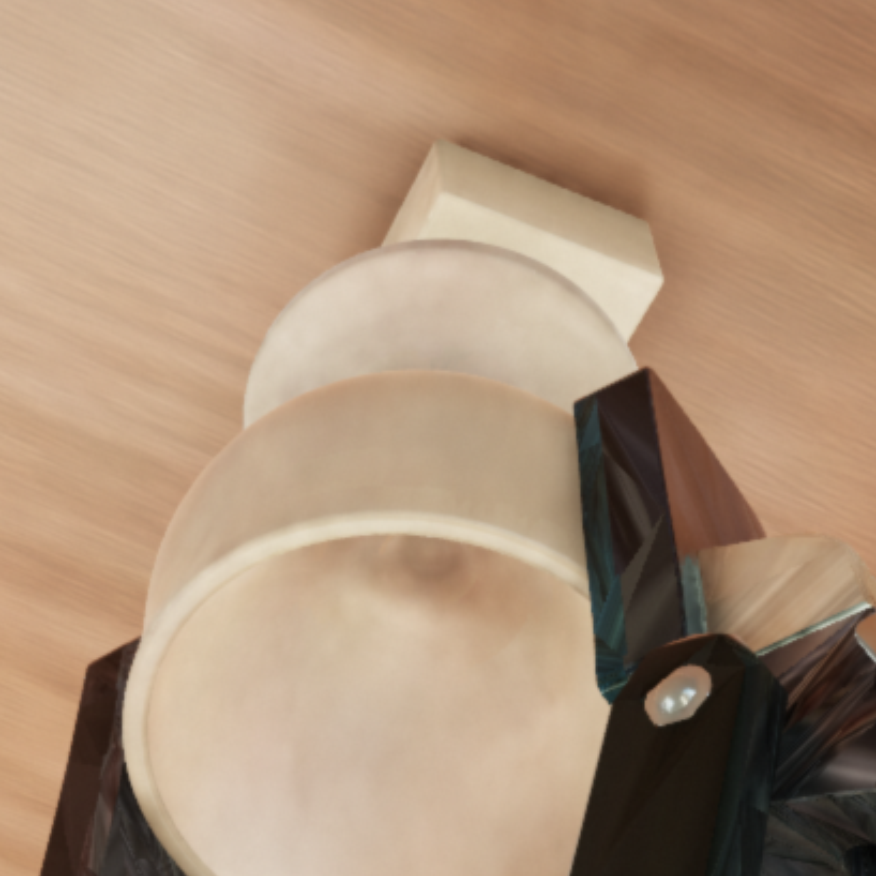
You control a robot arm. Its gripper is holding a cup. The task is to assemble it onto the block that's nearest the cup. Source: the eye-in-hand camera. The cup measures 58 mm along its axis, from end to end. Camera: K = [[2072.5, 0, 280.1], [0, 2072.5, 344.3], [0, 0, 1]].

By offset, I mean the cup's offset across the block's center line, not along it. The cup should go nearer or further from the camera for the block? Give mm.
Further, 10 mm.
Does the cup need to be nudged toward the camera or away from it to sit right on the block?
Away from it
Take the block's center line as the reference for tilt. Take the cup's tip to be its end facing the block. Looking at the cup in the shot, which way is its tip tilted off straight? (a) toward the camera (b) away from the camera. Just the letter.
b
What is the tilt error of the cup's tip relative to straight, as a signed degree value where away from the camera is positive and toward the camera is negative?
+5.4°
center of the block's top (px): (501,333)
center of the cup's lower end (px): (445,414)
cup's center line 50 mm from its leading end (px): (411,704)
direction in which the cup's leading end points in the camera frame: [0.13, -0.45, 0.88]
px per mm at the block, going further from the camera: 7.1
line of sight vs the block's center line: 31.8°
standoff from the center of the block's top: 31 mm
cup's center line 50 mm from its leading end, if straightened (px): (465,746)
